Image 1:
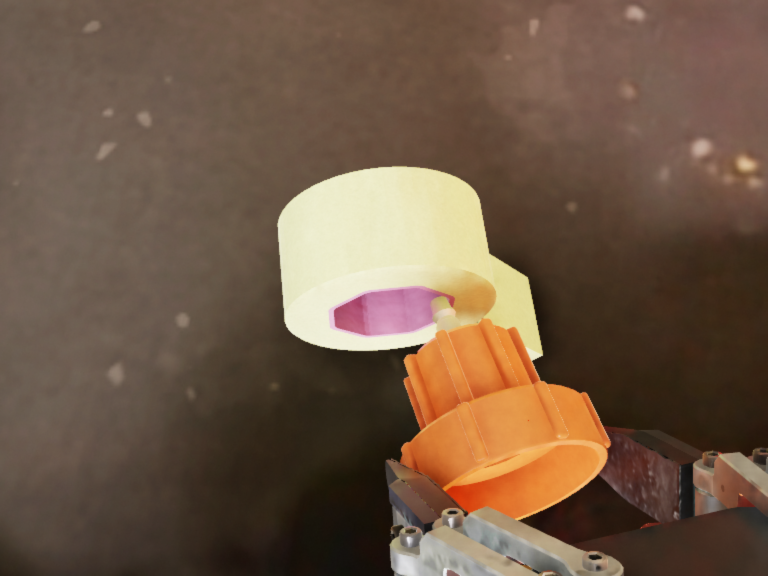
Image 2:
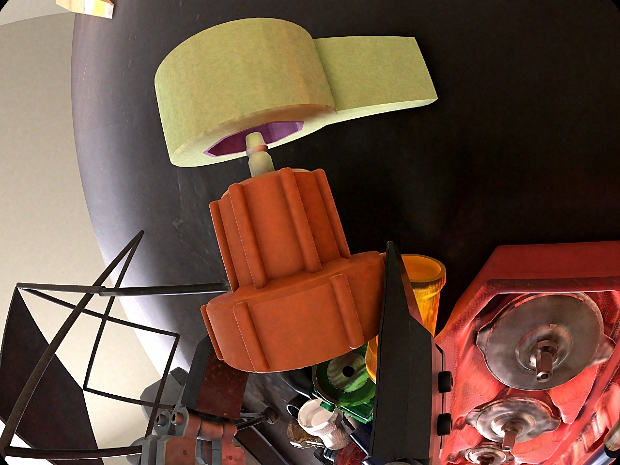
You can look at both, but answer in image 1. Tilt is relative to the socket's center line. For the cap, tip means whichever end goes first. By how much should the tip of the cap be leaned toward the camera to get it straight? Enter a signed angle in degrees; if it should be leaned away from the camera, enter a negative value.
9°
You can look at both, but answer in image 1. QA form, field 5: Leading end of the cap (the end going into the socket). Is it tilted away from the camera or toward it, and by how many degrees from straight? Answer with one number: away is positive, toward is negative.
9°
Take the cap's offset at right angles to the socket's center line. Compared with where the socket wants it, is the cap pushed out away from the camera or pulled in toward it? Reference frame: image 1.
Pulled in
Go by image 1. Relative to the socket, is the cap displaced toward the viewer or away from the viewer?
Toward the viewer
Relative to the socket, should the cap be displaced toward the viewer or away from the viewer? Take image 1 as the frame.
Away from the viewer
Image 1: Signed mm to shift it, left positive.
16.8 mm
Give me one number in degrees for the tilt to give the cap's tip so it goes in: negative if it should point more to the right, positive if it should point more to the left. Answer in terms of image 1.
-11°
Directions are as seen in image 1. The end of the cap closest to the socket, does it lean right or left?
It leans left.
